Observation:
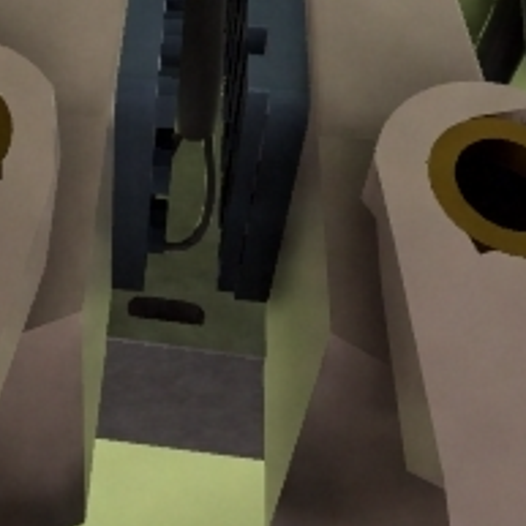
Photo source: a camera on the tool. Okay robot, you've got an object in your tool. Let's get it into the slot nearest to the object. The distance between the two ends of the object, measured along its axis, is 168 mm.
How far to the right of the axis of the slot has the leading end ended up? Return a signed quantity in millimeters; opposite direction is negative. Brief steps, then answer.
Leading end at (170, 250), slot at (166, 309)
Gap along the axis ≈ 12.3 mm
Pushed straight in, it lands at (160, 308)
Its miss has a component of 5.8 px left
Scale that way ≈ 6.92 px/mm
Offset = 5.8 / 6.92 = 0.8 mm
Answer: -0.8

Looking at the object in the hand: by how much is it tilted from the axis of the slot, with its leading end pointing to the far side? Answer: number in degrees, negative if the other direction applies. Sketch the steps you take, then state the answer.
Leading end at (170, 250)
30 mm back along its center line: (194, 92)
If it were straight, that would be at (197, 83)
The difference has a component of 8.9 px to the near side
At about 5.3 px/mm, that's 8.9 / 5.3 = 1.7 mm
Its back end leans asin(1.7 / 30) = 3° that way, so its leading end points to the far side
Answer: 3

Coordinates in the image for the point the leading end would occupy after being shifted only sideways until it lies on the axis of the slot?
(176, 251)
